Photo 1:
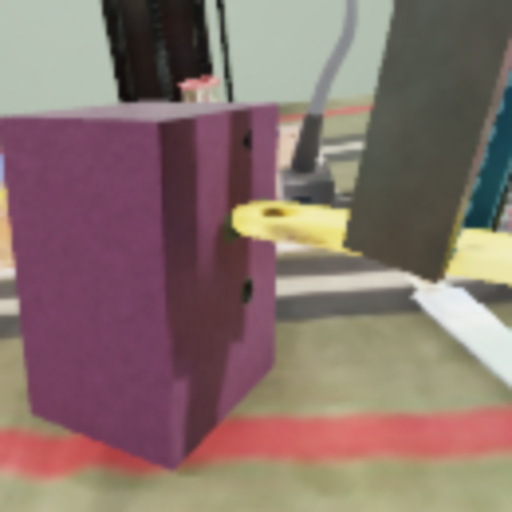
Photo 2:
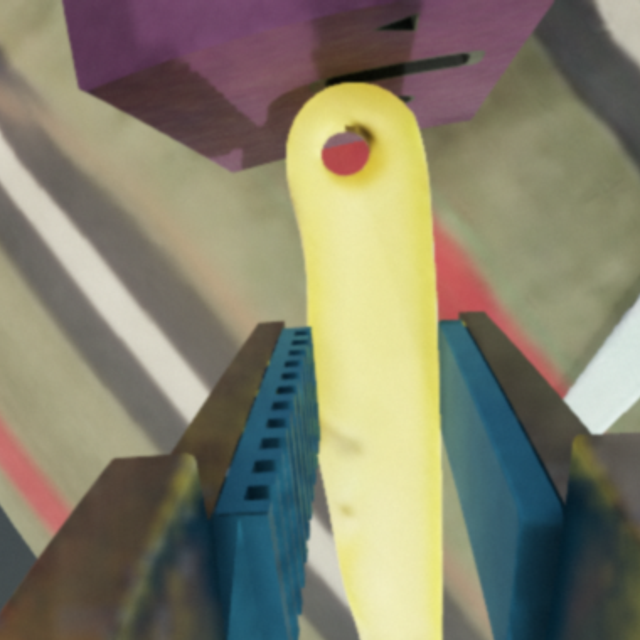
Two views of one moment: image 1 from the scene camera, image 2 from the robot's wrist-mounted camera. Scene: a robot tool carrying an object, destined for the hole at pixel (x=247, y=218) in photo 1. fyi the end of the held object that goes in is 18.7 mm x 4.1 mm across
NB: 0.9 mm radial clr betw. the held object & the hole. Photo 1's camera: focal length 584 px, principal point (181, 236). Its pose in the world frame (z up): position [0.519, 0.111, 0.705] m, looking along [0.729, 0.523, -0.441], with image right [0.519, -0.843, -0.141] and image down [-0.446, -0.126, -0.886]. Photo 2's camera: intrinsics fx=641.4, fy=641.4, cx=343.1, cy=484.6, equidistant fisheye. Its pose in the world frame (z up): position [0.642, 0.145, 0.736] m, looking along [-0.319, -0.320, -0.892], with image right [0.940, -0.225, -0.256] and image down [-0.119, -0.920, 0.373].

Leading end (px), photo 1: (239, 213)
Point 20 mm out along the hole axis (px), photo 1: (328, 228)
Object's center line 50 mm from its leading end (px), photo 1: (475, 251)
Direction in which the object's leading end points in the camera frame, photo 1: [-0.77, -0.16, 0.62]
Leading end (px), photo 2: (348, 84)
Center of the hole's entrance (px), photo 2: (397, 70)
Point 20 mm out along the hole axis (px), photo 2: (430, 202)
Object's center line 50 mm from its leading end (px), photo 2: (381, 437)
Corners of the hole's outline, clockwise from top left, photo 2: (323, 79), (471, 52), (466, 64), (326, 90)
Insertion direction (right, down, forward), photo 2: [-0.22, -0.92, -0.32]
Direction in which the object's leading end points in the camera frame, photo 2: [-0.10, -0.94, -0.33]
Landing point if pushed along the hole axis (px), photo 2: (346, 74)
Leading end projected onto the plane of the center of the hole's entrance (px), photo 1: (233, 213)

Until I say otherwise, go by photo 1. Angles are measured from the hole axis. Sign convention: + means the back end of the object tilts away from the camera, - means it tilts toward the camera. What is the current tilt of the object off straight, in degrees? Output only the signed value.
-7

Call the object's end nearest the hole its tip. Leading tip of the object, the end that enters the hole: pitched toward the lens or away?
Away

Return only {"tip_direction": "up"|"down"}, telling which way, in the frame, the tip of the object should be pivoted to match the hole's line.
{"tip_direction": "down"}

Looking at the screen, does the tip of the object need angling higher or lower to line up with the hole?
Lower

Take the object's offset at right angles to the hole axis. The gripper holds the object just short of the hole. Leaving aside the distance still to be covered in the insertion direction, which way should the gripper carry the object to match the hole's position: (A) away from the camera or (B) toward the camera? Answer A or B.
A

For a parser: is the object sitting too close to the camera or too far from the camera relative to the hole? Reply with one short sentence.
It is too close to the camera.

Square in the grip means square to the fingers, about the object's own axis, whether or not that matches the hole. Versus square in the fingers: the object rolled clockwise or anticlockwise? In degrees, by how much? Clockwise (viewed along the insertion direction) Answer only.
Anticlockwise, 1°
